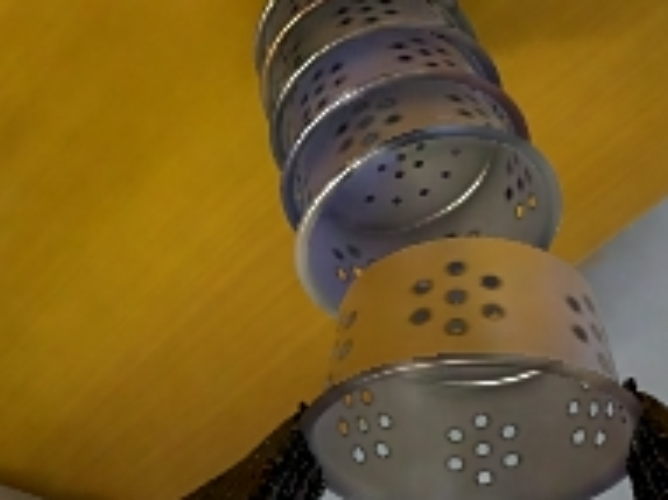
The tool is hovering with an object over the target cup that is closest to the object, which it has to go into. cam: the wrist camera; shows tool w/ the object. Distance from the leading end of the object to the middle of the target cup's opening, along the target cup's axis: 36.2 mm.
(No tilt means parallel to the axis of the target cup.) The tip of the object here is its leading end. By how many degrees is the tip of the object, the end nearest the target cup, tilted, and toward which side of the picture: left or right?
16° to the right
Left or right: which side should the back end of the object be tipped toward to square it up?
Right
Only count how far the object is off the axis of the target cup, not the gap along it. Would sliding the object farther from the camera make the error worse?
No
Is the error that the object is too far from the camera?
No
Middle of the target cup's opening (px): [433, 239]
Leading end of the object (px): [469, 317]
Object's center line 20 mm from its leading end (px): [471, 391]
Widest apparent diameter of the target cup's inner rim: 253 px
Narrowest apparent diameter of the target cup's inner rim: 173 px
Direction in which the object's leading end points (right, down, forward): [-0.07, -0.74, 0.67]
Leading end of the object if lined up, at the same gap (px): [473, 343]
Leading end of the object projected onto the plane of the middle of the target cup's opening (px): [428, 212]
